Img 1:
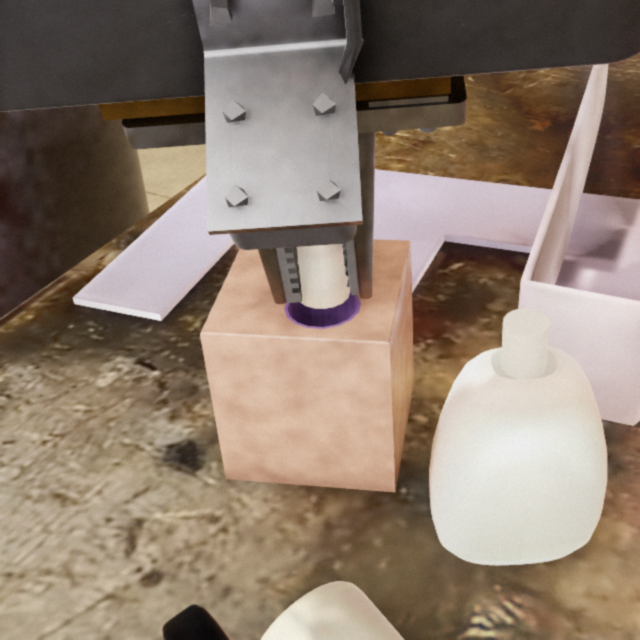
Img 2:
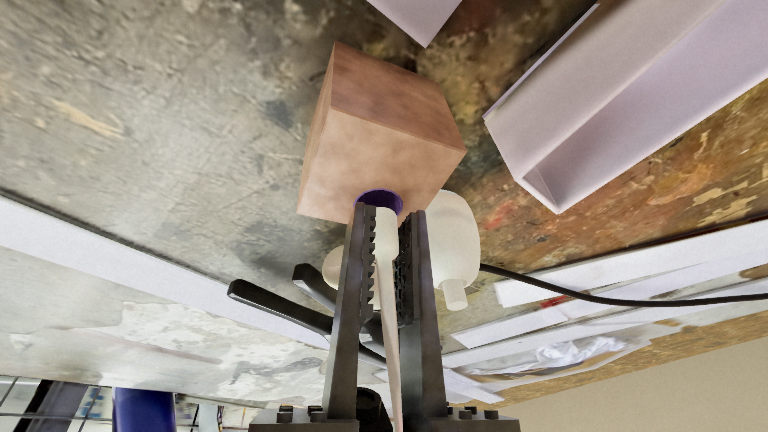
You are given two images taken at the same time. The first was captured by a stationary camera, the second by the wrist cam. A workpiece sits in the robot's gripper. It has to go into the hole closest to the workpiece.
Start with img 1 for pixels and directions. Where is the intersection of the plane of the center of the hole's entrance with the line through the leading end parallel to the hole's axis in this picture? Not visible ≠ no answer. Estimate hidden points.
(324, 309)
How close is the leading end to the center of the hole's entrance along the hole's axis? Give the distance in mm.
5 mm
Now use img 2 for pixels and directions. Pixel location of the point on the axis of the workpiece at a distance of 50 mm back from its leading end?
(390, 338)
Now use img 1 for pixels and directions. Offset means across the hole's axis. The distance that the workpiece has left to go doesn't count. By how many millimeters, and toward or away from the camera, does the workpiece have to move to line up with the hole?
2 mm away from the camera.
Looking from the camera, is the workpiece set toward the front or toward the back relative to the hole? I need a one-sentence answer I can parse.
It is set toward the front.
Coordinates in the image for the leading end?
(323, 294)
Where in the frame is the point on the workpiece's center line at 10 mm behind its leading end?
(320, 262)
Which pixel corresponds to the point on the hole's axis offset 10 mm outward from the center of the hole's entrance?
(319, 275)
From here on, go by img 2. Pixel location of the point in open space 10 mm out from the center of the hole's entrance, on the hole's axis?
(379, 224)
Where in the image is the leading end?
(379, 219)
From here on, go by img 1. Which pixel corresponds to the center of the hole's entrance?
(322, 306)
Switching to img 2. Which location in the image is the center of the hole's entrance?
(378, 206)
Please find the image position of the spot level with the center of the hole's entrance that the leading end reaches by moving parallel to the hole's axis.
(378, 210)
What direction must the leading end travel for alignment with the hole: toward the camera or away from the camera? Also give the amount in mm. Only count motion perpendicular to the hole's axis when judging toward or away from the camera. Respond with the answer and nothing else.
toward, 2 mm
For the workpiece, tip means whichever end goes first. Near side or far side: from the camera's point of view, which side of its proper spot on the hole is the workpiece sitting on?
Far side
